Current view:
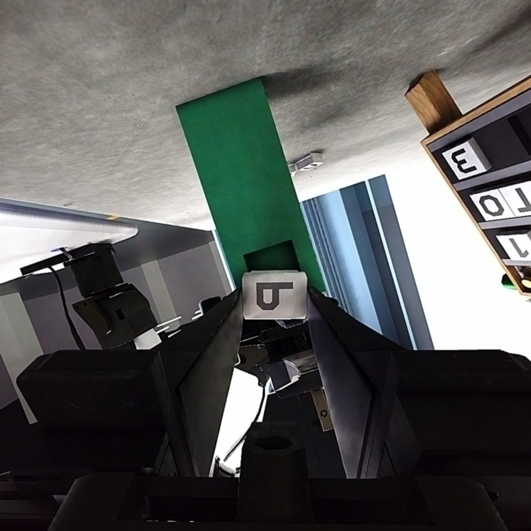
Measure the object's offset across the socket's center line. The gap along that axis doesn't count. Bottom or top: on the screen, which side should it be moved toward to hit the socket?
top
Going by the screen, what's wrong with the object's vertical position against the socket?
It's low
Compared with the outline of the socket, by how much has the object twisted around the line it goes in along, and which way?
Clockwise, 16.9°.
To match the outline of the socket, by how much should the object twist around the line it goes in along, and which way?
Anticlockwise, 16.9°.
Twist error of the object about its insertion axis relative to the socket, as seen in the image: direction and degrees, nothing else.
clockwise 16.9°
